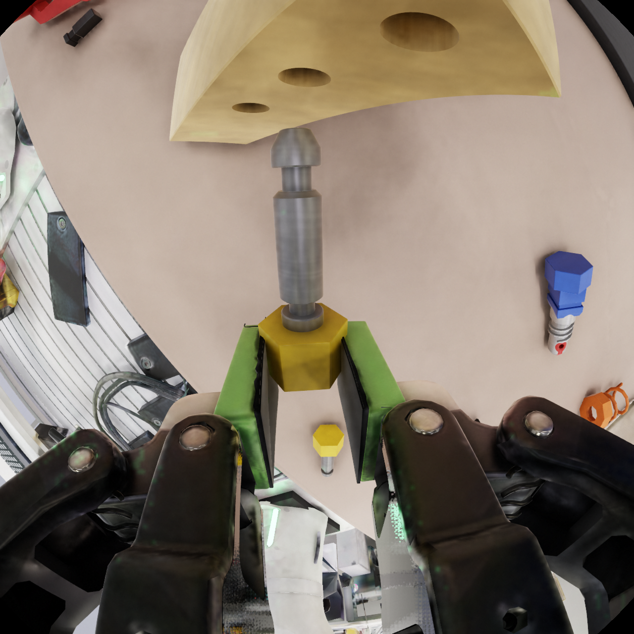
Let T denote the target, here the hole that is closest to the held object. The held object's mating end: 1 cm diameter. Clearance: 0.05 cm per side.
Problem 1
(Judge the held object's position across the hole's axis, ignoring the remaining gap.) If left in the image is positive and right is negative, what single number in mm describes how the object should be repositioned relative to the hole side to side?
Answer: -1 mm
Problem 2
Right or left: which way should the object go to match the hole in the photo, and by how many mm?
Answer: Right, 1 mm
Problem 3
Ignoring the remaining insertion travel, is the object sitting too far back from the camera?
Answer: No.
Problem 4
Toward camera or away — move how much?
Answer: 3 mm away from the camera.
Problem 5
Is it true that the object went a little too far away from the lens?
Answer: No
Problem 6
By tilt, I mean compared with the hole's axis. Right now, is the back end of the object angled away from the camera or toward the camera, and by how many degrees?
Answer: Away from the camera, 5 degrees
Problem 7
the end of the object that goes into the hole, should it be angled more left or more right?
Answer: right
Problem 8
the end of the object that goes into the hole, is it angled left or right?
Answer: left
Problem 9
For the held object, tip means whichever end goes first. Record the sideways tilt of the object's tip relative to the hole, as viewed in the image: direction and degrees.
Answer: Left, 6°
